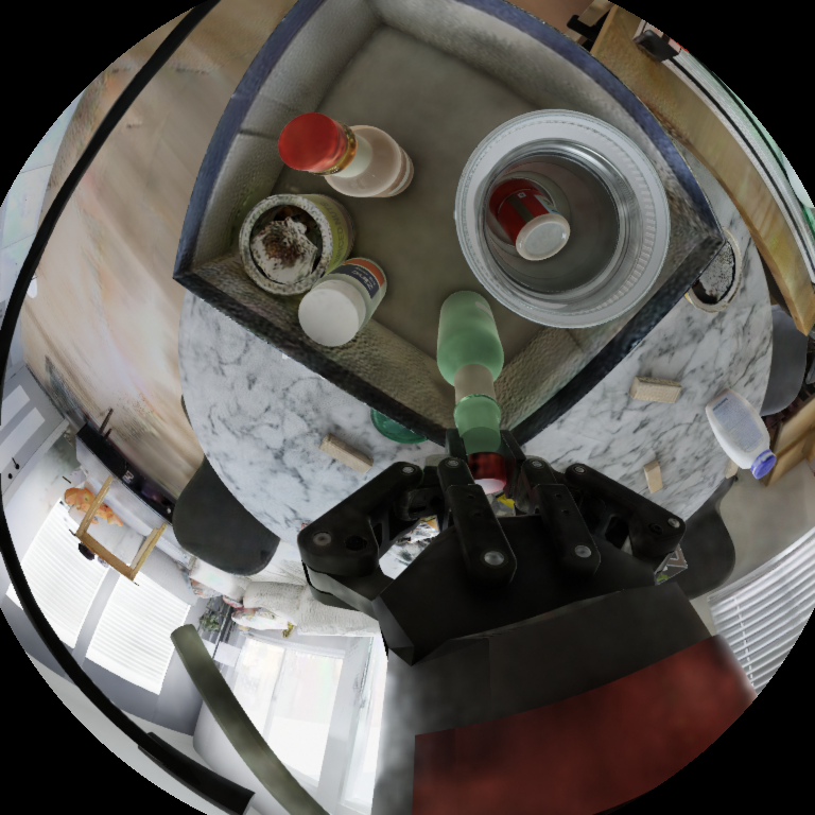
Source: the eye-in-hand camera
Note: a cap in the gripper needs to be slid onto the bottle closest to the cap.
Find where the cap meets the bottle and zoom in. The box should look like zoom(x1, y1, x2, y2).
zoom(410, 400, 520, 510)
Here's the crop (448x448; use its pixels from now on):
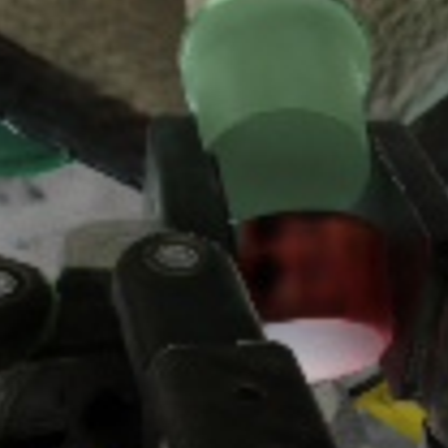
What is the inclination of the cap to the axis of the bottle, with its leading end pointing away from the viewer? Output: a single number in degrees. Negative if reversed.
-16.3
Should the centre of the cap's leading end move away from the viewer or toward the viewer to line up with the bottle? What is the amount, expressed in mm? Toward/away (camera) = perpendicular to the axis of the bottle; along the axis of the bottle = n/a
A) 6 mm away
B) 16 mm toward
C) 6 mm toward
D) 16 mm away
C
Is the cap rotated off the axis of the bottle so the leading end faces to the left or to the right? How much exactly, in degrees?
1.5° left
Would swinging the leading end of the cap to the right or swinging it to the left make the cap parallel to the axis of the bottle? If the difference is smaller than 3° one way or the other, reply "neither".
neither
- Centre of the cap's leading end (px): [290, 253]
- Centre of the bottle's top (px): [284, 174]
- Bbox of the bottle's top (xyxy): [197, 109, 370, 234]
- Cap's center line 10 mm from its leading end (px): [296, 327]
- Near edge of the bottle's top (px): [279, 109]
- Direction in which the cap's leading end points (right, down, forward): [0.03, -0.80, 0.59]
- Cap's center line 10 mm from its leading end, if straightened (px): [294, 315]
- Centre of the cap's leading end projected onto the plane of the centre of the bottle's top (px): [287, 210]
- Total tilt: 16.3°
